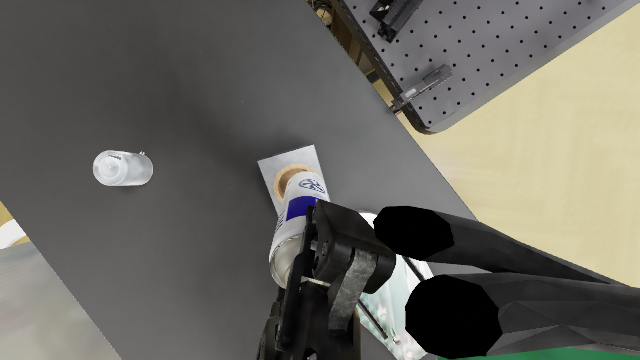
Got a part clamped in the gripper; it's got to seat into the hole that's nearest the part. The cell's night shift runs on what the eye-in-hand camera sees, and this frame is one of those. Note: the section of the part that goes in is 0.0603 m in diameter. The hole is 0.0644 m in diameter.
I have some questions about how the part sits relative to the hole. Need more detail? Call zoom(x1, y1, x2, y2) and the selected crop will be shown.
zoom(240, 130, 350, 240)
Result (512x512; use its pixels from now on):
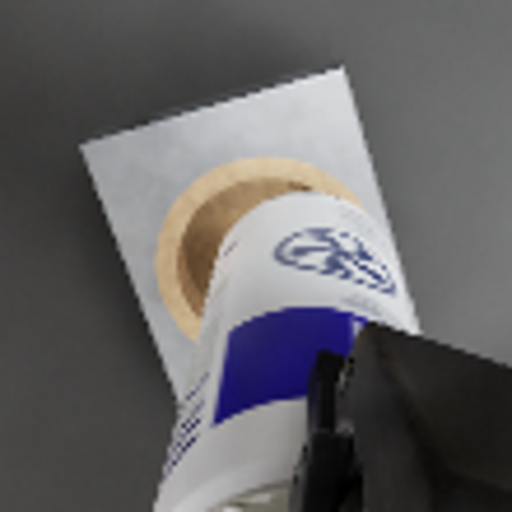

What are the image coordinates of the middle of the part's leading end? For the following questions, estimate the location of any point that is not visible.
(307,275)

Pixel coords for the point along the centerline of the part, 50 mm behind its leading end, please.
(307,338)

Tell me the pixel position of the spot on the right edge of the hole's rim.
(360,273)

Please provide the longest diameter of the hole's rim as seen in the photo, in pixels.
183 px

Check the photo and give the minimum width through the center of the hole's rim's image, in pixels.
171 px

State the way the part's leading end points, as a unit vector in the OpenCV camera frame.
[-0.07, -0.32, 0.95]

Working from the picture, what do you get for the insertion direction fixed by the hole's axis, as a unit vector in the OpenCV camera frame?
[-0.06, -0.30, 0.95]

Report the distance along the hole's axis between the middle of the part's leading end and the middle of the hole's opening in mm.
Can't tell exactly at this size: probably 1 to 36 mm. A closer look would settle it.

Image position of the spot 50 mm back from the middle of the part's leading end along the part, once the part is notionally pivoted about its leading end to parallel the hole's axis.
(306,334)

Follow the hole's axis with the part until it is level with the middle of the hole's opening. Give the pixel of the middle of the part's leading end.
(307,256)

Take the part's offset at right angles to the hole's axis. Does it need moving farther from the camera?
Yes.

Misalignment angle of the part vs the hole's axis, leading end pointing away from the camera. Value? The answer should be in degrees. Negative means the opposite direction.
-1
